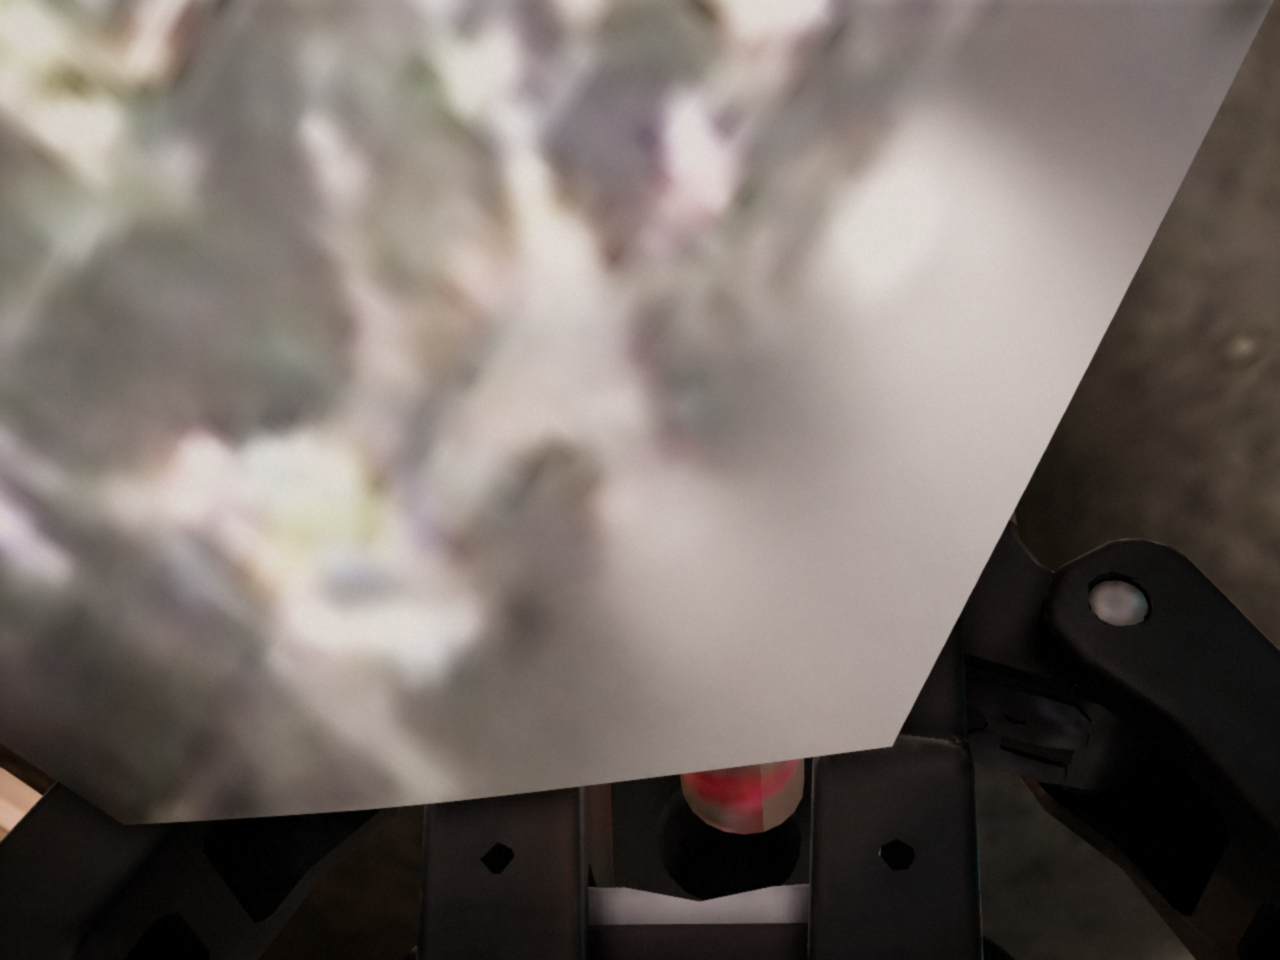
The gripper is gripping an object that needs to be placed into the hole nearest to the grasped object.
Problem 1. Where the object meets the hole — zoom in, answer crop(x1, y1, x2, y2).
crop(550, 570, 890, 910)
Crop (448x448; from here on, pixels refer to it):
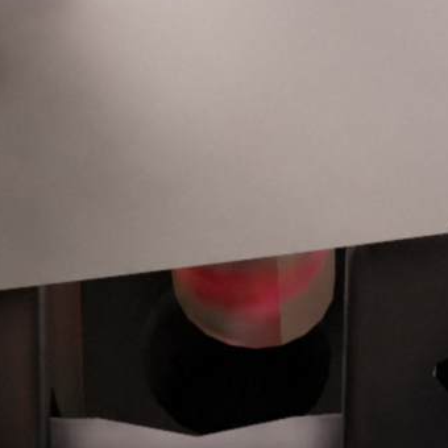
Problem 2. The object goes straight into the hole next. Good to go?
No. Tilt the object's rear end 7° nearer to the camera, pivoting on its leading end. Shift the object 3 mm to the left and 7 mm nearer to the camera. Then guide it straight in.
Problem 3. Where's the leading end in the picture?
(253, 277)
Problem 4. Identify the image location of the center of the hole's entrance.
(234, 351)
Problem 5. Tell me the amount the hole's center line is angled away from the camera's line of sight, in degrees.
22
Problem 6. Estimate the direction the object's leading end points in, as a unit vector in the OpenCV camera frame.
[0.10, 0.67, 0.74]
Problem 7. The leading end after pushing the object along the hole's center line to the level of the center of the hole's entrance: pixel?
(255, 290)
